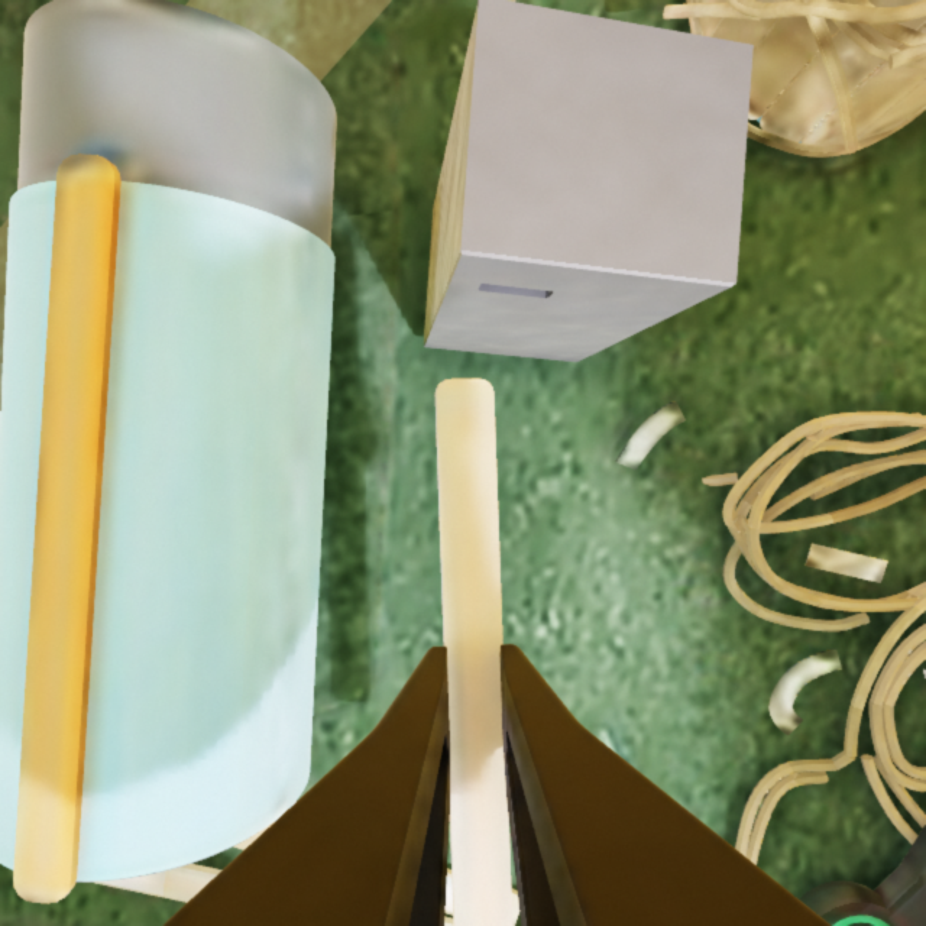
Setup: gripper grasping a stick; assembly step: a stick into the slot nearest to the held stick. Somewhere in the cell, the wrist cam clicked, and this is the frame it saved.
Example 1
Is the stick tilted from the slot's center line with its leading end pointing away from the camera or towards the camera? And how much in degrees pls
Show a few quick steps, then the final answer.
If it were straight, the stick would be seen about 82° from end-on
It's seen about 82° from end-on
Its tail end leans 82 - 82 = 0°
Answer: 0 deg

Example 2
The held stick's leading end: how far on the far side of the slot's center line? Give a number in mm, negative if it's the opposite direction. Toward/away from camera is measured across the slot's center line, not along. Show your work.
Leading end at (464,379), slot at (515,291)
Gap along the axis ≈ 16.1 mm
Pushed straight in, it lands at (470,291)
Its miss has a component of 3.6 px away from the camera
Scale that way ≈ 1.58 px/mm
Offset = 3.6 / 1.58 = 2.3 mm
Answer: 2.3

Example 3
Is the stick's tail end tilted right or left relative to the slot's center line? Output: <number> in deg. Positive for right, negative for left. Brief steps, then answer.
Leading end at (464,379)
50 mm back along its center line: (473,651)
If it were straight, that would be at (444,651)
The difference has a component of 28.9 px right
At about 5.45 px/mm, that's 28.9 / 5.45 = 5.3 mm
Its tail end leans asin(5.3 / 50) = 6° that way, so its leading end points left
Answer: 6

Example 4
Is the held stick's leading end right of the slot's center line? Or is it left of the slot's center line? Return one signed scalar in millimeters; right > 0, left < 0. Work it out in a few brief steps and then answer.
Leading end at (464,379), slot at (515,291)
Gap along the axis ≈ 16.1 mm
Pushed straight in, it lands at (470,291)
Its miss has a component of 44.9 px left
Scale that way ≈ 5.51 px/mm
Offset = 44.9 / 5.51 = 8.1 mm
Answer: -8.1

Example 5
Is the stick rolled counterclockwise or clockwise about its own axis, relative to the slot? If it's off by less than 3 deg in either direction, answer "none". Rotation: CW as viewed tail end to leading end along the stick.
none

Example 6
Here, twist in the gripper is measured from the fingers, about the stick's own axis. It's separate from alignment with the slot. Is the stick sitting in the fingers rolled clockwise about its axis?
Yes

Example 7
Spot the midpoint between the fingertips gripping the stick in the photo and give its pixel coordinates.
(474,672)

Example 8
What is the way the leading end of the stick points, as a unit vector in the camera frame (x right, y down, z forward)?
[-0.03, -1.00, 0.00]

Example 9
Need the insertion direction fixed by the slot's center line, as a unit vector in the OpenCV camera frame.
[0.07, -1.00, 0.00]
